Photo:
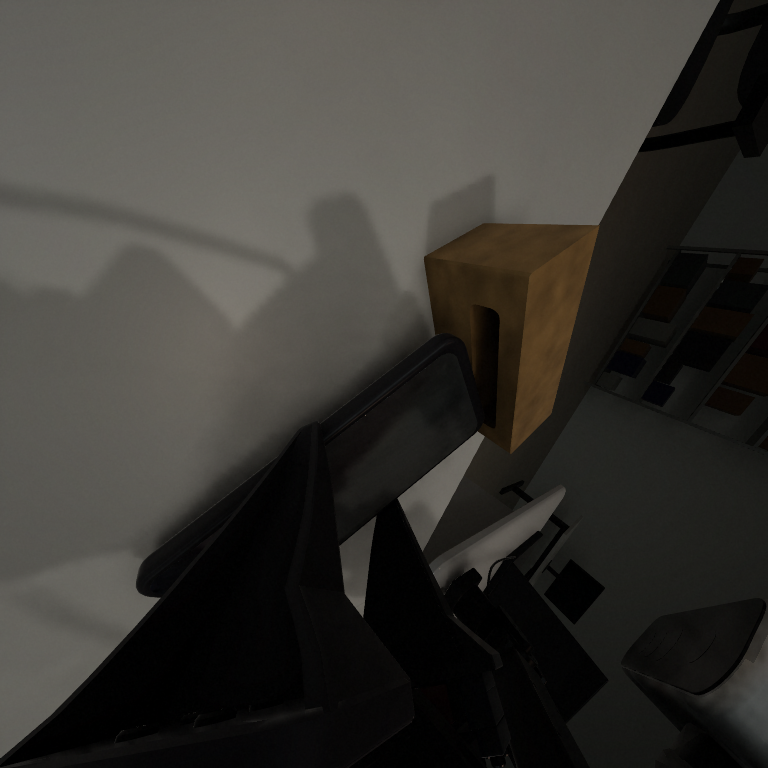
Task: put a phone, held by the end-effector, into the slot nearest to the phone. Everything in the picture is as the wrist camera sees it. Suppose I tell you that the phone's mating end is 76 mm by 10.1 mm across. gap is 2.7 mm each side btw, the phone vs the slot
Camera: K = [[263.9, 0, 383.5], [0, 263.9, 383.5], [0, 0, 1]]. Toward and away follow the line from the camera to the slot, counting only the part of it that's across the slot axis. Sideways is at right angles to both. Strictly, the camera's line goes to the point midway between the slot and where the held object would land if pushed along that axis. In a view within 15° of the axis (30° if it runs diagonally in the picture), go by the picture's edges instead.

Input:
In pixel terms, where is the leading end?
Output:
(472, 381)
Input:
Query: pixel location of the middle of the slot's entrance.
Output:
(484, 376)
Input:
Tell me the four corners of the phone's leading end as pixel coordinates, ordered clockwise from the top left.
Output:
(452, 331), (466, 338), (487, 419), (476, 410)
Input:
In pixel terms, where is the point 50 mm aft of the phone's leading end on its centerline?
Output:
(396, 441)
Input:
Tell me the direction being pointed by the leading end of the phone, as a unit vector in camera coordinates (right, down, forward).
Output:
[0.79, -0.61, 0.09]
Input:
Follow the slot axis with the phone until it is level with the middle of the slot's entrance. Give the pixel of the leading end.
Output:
(481, 373)
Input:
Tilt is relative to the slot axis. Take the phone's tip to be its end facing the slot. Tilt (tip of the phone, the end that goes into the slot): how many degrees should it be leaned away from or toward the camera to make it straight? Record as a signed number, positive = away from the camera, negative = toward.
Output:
12.2°
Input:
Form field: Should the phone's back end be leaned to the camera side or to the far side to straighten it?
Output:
The back end should be leaned 12.2° to the camera side.
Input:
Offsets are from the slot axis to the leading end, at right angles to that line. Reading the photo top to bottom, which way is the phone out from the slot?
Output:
Toward the top
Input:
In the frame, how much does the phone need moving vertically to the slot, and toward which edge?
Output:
2.2 mm, toward the bottom edge
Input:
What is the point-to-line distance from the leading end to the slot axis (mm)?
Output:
2.2 mm
